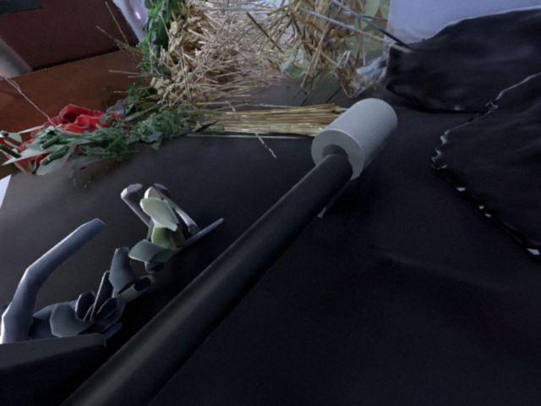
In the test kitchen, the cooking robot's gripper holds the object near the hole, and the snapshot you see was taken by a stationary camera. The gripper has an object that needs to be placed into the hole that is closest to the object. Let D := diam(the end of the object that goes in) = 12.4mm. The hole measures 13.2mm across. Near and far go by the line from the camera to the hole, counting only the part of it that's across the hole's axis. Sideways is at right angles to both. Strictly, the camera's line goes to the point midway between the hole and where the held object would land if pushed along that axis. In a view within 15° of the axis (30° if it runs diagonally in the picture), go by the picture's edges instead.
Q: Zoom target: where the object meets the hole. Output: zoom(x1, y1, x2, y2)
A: zoom(230, 90, 420, 280)
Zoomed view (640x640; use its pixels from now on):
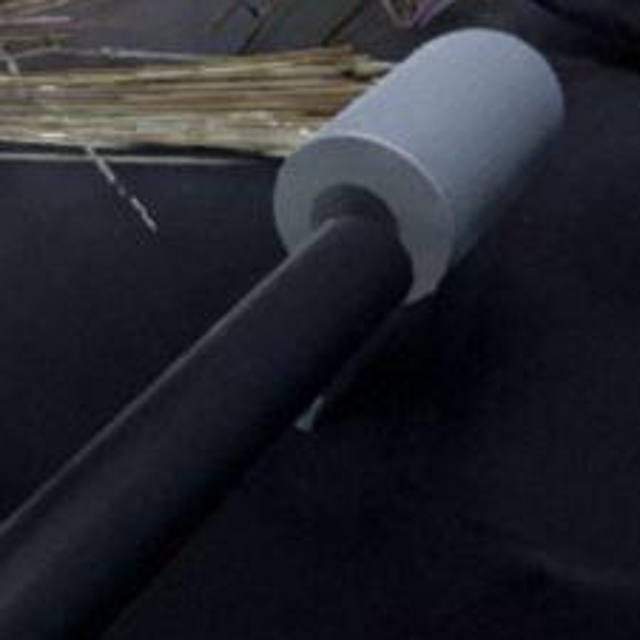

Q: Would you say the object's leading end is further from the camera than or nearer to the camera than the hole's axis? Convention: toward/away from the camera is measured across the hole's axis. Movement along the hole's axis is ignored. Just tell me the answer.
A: nearer

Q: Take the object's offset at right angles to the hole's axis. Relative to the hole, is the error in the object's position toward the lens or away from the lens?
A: Toward the lens

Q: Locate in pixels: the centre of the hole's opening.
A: (353, 229)

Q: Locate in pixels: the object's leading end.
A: (360, 265)

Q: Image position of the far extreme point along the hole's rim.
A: (327, 255)

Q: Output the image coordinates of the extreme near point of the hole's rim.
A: (382, 198)

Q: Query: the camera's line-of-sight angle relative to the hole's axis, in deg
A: 44.1

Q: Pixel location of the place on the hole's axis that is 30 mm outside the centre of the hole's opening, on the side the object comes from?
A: (206, 369)

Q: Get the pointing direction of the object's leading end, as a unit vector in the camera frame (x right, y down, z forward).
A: [0.69, -0.62, 0.37]

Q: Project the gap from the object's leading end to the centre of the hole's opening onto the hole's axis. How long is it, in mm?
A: 11 mm

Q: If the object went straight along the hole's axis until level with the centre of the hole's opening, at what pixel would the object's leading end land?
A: (413, 211)

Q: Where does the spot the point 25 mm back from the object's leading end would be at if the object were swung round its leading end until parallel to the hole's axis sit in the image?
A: (217, 409)

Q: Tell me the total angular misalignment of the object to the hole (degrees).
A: 0.4
